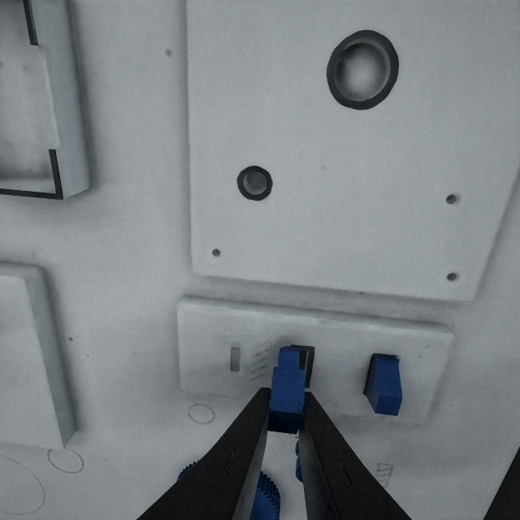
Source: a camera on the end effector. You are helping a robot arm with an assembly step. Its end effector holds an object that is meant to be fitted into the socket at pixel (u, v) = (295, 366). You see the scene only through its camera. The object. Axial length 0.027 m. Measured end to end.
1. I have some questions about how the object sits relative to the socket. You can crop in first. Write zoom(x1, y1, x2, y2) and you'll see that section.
zoom(180, 280, 390, 490)
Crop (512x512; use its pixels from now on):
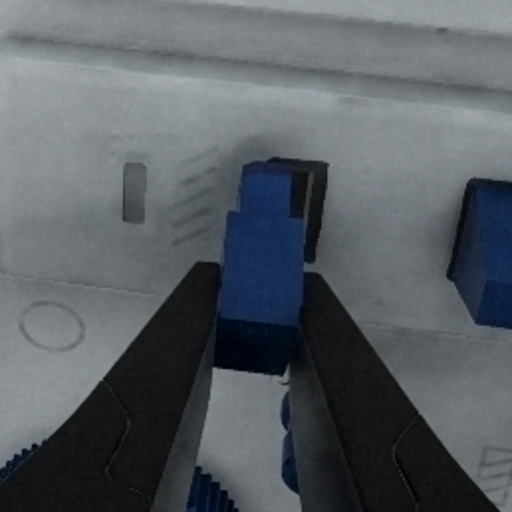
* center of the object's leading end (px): [261, 186]
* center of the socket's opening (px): [281, 209]
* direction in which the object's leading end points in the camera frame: [0.10, -0.72, 0.68]
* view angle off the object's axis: 61 degrees
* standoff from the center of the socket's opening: 7.0 mm
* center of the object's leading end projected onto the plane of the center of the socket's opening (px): [263, 161]
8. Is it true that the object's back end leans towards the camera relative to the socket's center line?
no
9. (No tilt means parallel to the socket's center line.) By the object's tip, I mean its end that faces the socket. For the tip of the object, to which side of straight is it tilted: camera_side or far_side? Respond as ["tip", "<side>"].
["tip", "camera_side"]
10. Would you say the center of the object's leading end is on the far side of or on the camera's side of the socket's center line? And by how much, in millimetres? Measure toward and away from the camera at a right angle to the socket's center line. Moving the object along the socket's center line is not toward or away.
camera's side, 10.5 mm
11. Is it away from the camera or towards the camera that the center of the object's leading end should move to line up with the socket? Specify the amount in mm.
away, 10.5 mm
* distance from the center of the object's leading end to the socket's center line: 11.1 mm
